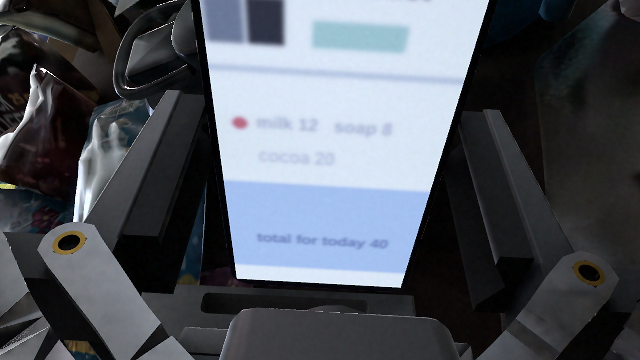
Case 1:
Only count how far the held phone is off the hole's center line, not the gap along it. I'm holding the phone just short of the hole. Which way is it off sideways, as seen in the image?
Right.
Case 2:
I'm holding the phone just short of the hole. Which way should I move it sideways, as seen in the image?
Left.
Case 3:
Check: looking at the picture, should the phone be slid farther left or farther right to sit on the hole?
Farther left
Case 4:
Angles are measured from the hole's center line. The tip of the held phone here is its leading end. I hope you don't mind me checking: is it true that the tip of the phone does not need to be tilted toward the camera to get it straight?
No
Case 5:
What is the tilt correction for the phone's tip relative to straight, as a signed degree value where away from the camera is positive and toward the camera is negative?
-2°
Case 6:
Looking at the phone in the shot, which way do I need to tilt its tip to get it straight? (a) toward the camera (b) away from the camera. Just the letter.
a
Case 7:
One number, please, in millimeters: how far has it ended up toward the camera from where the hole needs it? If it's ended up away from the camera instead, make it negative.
-2 mm
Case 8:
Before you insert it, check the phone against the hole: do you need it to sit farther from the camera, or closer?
Closer
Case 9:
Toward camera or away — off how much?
2 mm away from the camera.
